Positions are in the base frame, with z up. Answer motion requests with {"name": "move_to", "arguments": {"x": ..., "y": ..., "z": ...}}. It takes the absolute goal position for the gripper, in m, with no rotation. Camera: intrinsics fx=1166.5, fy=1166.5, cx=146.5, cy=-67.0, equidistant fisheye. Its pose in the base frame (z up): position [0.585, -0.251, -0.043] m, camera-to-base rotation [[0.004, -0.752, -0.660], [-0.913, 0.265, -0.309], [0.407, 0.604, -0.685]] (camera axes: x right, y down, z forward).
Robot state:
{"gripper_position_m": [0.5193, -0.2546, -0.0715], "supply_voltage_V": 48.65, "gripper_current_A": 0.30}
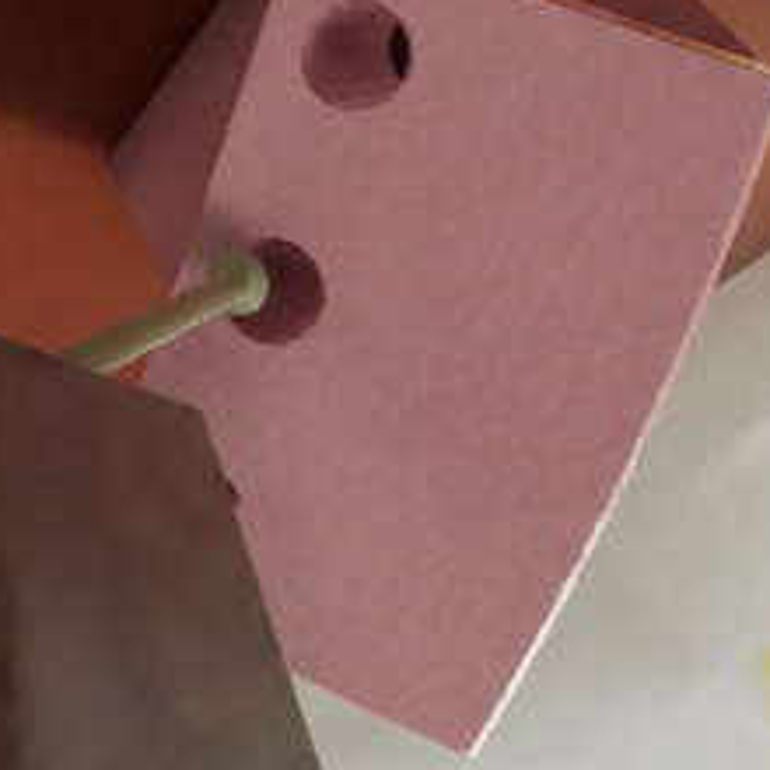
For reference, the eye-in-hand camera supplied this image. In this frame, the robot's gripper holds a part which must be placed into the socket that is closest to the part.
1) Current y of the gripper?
-0.2546
